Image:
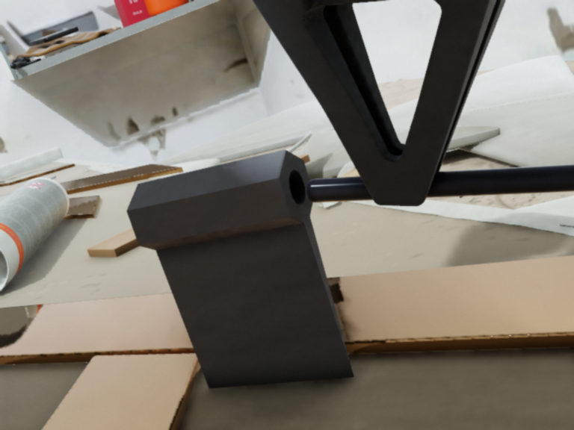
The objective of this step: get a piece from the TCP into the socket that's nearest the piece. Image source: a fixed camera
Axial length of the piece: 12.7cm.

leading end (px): (309, 191)
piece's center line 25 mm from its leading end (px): (385, 187)
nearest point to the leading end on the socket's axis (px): (307, 185)
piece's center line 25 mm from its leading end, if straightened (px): (383, 175)
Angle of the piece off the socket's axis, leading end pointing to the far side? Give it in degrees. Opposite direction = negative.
-1
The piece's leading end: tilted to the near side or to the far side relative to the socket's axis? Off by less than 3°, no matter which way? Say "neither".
neither
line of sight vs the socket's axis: 66°
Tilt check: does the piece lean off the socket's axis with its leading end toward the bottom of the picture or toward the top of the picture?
up
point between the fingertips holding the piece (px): (403, 200)
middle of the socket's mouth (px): (297, 187)
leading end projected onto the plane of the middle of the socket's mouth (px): (298, 193)
